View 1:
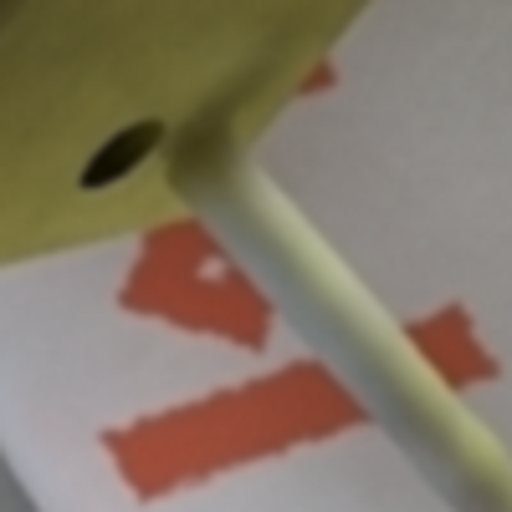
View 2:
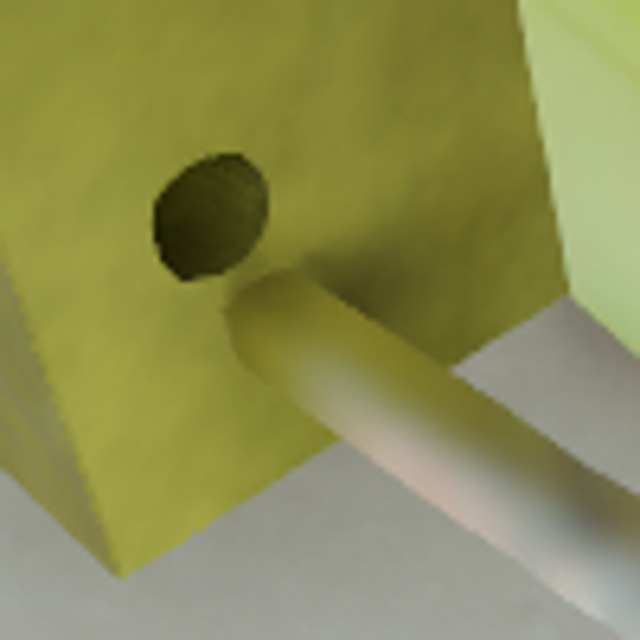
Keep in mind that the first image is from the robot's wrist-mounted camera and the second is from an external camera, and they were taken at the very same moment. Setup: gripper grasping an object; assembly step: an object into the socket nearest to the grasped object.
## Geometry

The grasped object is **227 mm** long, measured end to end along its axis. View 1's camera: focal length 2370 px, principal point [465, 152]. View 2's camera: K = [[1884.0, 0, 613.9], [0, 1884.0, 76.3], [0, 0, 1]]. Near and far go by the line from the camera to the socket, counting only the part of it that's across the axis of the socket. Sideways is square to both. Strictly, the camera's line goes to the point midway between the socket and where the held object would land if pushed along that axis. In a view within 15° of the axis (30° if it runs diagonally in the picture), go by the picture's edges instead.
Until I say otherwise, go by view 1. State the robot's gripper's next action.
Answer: Shift the object 4 mm left and 5 mm closer to the camera. Then guide it straight in.

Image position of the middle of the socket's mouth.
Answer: [121, 154]

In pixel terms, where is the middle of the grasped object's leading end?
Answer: [191, 150]

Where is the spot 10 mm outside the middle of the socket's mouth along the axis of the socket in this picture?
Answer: [206, 255]

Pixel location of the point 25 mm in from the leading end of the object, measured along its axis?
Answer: [407, 400]

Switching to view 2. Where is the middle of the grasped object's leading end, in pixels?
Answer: [261, 312]

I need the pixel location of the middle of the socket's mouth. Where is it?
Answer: [210, 217]

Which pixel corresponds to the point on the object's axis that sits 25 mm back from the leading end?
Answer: [543, 507]

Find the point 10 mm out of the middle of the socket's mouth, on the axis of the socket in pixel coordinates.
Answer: [310, 281]

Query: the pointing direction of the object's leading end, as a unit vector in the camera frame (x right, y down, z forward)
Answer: [-0.67, -0.29, 0.69]

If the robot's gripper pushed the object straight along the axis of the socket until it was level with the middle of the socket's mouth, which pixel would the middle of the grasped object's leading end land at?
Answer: [248, 304]

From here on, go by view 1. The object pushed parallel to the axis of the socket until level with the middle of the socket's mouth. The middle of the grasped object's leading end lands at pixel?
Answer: [180, 137]

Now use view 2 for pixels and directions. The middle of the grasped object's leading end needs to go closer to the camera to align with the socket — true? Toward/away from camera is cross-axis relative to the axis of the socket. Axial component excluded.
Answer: Yes

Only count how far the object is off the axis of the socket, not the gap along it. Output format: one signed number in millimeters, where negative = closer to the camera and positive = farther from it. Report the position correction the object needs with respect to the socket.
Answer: -6

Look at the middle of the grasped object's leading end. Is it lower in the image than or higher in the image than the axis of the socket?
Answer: Lower

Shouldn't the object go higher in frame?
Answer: Yes
